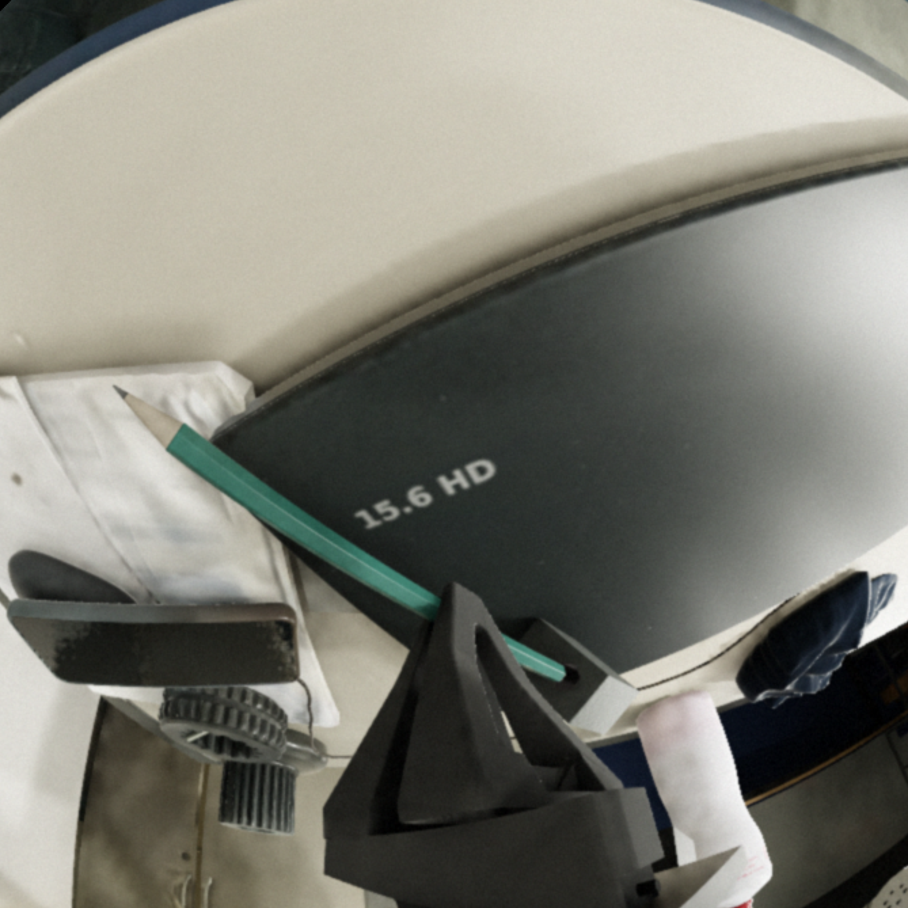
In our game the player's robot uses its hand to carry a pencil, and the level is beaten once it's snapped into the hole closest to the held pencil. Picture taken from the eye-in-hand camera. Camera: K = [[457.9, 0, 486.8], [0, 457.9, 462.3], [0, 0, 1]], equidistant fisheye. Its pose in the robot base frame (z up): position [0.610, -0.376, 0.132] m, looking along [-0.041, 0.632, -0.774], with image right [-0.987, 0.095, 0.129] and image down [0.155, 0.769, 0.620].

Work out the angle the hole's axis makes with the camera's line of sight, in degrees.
32
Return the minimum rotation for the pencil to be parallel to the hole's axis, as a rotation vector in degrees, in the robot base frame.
[0, 0, 0]
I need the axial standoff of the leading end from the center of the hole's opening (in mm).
8.9
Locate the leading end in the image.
[558, 673]
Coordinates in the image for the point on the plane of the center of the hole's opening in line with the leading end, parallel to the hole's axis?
[569, 678]
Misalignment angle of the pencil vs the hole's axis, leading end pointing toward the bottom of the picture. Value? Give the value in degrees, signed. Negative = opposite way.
0
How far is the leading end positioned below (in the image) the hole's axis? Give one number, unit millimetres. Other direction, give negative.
0.3
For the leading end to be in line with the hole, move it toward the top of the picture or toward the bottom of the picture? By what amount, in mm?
0.3 mm up
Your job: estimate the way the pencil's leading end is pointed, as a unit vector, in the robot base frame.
[-0.53, 0.85, 0.00]
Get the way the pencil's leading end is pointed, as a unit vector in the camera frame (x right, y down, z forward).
[0.60, 0.57, 0.56]
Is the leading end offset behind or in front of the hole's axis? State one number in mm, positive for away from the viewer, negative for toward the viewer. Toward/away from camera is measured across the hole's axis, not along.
-1.9
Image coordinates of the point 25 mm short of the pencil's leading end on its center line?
[525, 657]
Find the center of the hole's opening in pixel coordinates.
[566, 676]
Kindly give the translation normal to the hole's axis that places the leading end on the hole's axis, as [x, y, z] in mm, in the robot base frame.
[0.9, 0.6, -1.6]
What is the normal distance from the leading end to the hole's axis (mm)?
1.9
